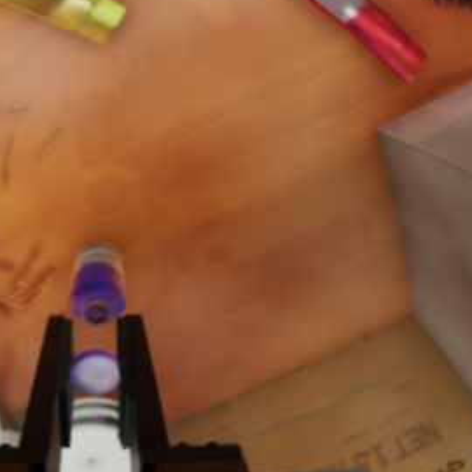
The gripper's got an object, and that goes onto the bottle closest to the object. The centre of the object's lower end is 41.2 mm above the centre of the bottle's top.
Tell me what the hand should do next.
Swing the object's rear end 6 deg away from the viewer, pivoting on its leading end. Shift the object 5 mm away from the viewer. Then slide it straight on.
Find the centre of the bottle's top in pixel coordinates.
(96, 314)
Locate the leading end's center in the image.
(95, 366)
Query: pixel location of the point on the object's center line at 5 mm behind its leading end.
(95, 374)
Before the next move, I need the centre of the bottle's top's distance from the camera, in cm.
21.1 cm
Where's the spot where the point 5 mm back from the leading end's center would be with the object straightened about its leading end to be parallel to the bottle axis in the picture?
(95, 376)
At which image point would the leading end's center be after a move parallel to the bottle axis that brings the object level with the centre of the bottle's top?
(97, 305)
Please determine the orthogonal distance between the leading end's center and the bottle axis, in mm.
5 mm
